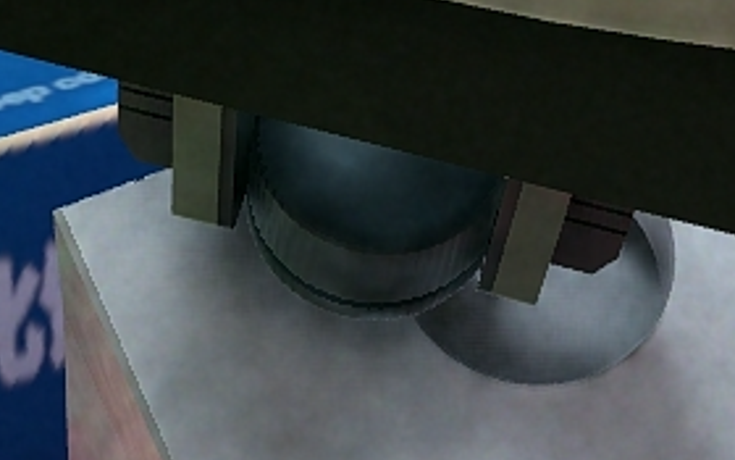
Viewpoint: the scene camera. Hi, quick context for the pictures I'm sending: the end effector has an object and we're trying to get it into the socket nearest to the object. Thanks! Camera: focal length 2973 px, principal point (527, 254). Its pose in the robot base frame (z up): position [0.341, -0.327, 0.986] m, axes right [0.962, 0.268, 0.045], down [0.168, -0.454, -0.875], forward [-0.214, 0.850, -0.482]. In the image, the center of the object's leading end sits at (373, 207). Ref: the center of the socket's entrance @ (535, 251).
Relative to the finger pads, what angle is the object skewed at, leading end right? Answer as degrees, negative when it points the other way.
0
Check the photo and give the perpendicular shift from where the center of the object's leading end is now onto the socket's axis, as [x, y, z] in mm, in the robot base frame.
[18.2, 4.1, -2.3]
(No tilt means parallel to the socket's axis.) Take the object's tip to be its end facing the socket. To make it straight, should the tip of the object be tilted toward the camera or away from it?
The tip should be tilted 3° away from the camera.
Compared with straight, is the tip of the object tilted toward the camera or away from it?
The tip is tilted 3° toward the camera.
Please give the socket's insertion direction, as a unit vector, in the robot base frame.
[-0.23, 0.57, -0.79]
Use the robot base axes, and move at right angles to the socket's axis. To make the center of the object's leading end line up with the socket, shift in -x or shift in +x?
+x
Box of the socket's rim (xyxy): [392, 122, 675, 385]
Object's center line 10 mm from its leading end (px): (379, 166)
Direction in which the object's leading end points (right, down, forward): [-0.12, 0.43, 0.89]
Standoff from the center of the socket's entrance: 4 mm
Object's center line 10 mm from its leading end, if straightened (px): (378, 170)
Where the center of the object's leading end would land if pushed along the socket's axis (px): (371, 222)
